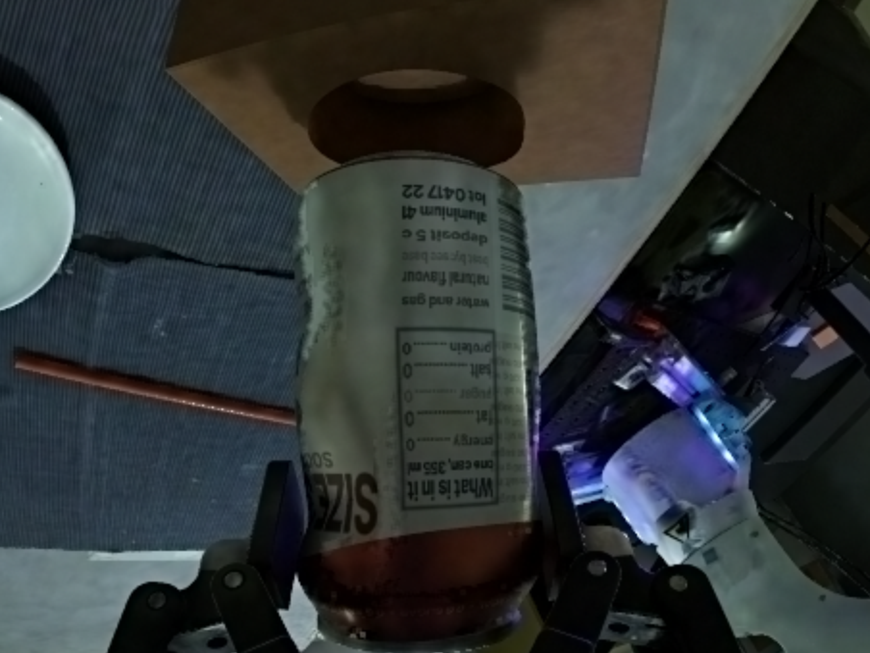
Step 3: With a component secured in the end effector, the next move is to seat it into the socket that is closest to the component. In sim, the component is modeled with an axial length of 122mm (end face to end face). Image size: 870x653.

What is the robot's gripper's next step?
Shift the component 1.4 mm right and 7.3 mm to the far side. Then push it straight in.
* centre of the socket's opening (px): (420, 132)
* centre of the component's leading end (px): (416, 189)
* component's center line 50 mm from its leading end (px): (418, 360)
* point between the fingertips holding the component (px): (415, 463)
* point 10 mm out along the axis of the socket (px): (420, 160)
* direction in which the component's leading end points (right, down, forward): [-0.02, -0.99, 0.15]
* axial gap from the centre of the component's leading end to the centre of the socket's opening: 23.4 mm
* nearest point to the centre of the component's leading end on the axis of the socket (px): (421, 199)
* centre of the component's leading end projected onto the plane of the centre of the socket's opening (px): (415, 120)
